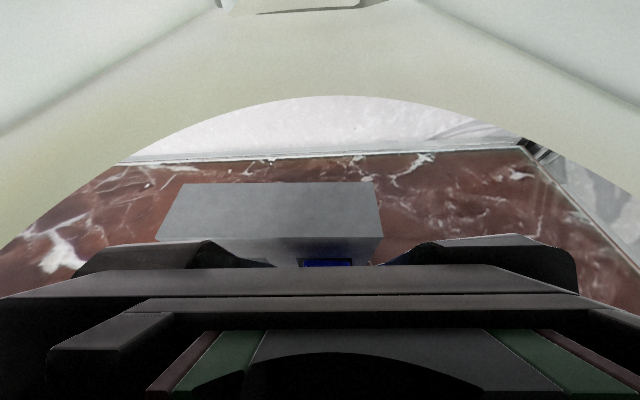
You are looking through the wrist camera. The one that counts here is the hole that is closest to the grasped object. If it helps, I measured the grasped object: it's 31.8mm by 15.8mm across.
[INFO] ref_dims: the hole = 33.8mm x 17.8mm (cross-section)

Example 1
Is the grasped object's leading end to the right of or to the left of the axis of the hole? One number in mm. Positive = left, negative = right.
-0.3
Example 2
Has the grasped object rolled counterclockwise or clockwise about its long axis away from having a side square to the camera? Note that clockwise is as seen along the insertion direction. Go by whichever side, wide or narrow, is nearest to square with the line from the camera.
clockwise
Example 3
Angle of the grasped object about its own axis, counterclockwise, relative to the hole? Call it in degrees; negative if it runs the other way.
-9
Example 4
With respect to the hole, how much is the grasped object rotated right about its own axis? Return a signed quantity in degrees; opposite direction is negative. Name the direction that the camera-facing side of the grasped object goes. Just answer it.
+9
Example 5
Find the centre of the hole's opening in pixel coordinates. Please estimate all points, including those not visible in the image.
[325, 262]
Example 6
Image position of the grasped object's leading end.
[326, 262]
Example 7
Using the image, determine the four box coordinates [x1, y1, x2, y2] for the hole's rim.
[295, 257, 356, 266]
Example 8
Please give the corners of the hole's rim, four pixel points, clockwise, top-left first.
[295, 257], [356, 257], [352, 266], [298, 266]
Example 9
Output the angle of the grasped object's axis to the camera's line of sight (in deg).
74°
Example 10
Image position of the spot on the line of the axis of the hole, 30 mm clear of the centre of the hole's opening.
[326, 323]
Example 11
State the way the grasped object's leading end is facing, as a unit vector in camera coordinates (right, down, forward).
[0.00, -0.82, 0.57]
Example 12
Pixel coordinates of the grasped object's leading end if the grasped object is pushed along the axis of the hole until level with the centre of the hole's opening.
[326, 261]
